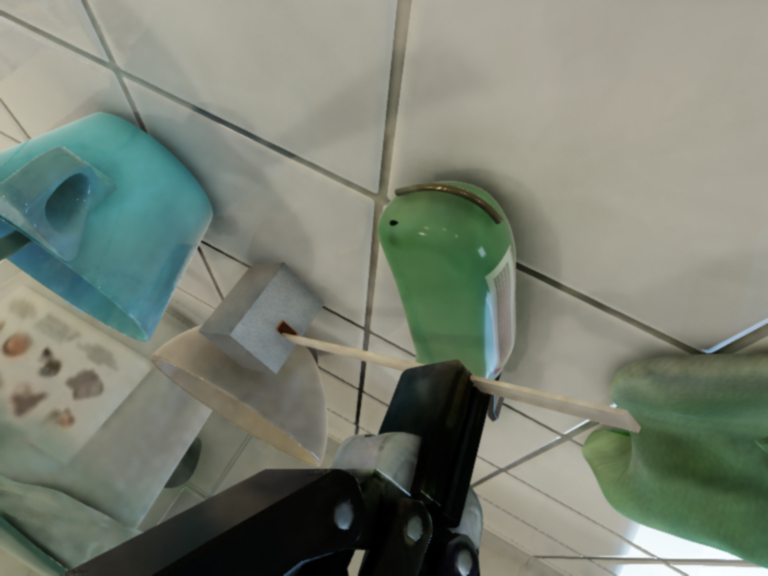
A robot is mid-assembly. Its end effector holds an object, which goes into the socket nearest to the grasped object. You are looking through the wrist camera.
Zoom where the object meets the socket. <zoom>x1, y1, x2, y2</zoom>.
<zoom>250, 290, 350, 390</zoom>
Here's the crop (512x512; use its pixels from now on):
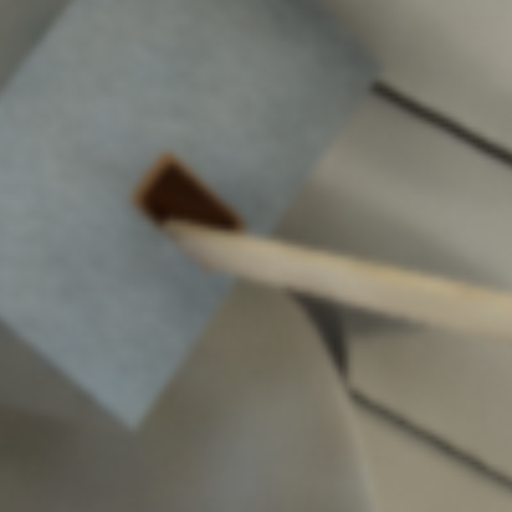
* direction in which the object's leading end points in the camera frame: [-0.53, -0.01, 0.85]
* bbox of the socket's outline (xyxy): [138, 158, 240, 266]
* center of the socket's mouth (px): (190, 213)
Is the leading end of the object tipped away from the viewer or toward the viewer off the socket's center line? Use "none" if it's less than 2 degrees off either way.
away
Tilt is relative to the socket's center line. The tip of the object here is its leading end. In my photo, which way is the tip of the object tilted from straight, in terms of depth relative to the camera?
Away from the camera
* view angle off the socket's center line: 31 degrees
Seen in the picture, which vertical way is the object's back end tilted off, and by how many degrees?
Down, 3°
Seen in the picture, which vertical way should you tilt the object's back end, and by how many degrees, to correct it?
Up, 3°
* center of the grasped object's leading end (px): (188, 243)
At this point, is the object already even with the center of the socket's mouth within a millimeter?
yes
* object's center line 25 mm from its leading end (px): (294, 268)
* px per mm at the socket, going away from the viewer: 9.1
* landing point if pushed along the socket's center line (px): (185, 243)
